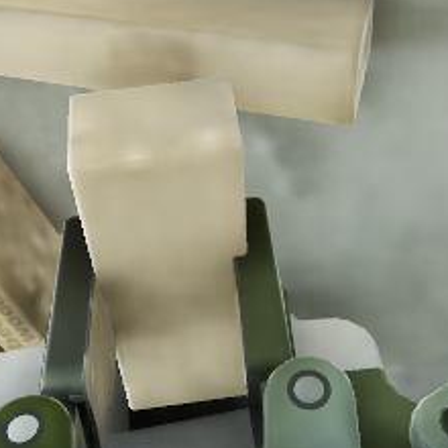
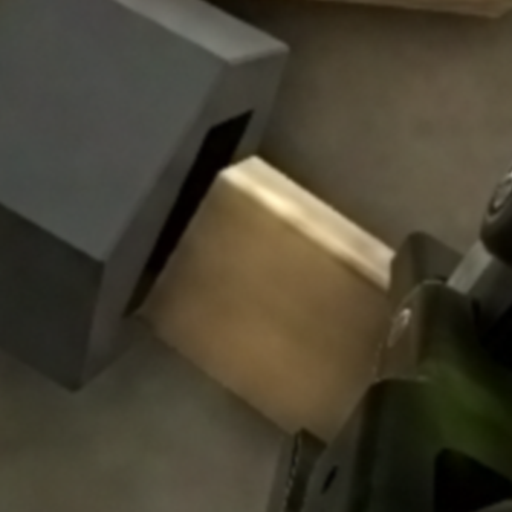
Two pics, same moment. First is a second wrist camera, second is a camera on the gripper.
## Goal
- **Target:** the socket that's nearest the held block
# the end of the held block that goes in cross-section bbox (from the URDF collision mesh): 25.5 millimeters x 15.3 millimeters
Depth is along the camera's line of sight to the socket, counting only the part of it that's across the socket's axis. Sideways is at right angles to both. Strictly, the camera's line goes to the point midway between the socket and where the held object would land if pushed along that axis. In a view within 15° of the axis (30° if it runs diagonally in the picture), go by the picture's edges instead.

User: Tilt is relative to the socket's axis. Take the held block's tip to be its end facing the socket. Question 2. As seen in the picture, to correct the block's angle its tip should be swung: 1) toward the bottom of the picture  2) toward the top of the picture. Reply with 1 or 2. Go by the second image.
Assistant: 1
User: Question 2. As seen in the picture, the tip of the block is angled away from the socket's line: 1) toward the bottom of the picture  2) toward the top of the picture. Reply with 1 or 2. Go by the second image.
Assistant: 2
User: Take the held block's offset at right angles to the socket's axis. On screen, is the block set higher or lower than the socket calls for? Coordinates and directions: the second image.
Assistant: lower
